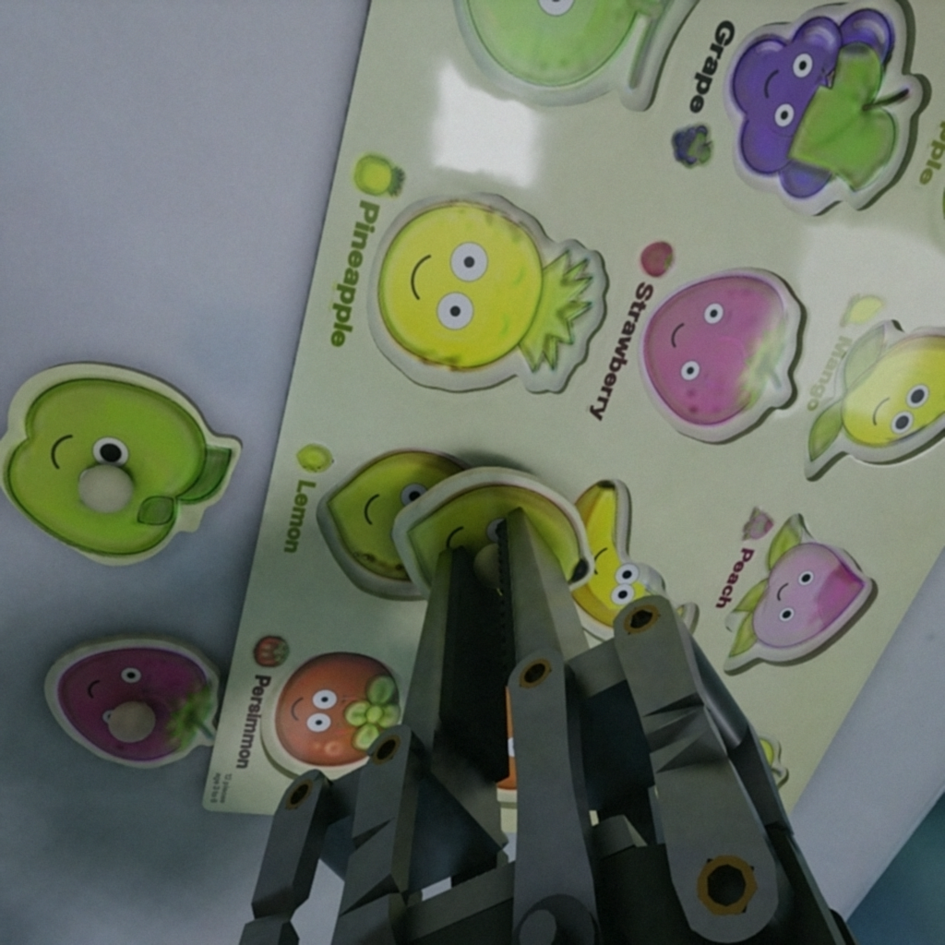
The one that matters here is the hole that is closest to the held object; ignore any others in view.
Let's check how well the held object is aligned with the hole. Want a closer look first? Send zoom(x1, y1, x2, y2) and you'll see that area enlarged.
zoom(210, 170, 750, 710)
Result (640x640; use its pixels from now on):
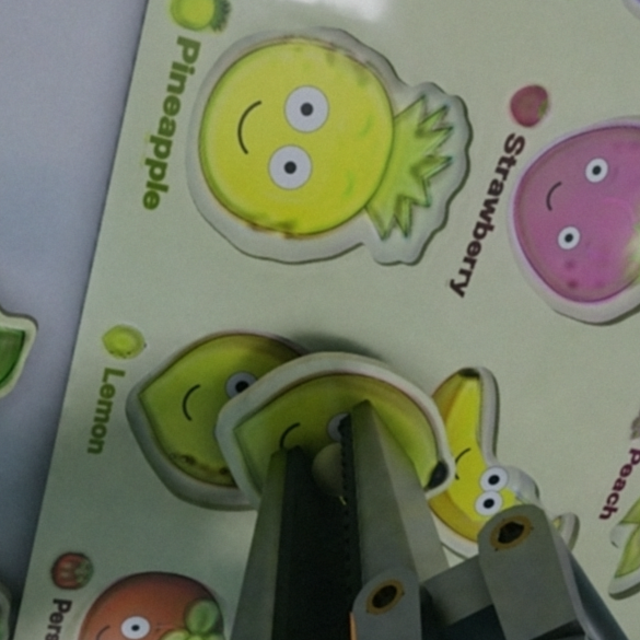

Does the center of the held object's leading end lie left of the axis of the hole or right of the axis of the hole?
right

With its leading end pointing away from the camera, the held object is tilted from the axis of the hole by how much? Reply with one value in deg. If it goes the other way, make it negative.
-3

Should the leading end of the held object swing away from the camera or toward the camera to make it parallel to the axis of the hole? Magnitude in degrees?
away, 3°

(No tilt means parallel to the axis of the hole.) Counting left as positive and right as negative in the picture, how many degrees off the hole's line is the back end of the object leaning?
8°

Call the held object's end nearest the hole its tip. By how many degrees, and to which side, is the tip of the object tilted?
8° to the right
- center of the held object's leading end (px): x=337, y=445
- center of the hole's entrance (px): x=245, y=425
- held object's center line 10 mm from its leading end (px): x=340, y=471
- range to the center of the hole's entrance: 20.3 cm
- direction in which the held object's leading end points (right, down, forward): [-0.04, -0.47, 0.88]
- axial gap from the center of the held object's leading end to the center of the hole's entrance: 16 mm
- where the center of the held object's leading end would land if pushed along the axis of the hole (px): x=325, y=415
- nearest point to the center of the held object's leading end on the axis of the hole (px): x=251, y=457
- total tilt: 8°
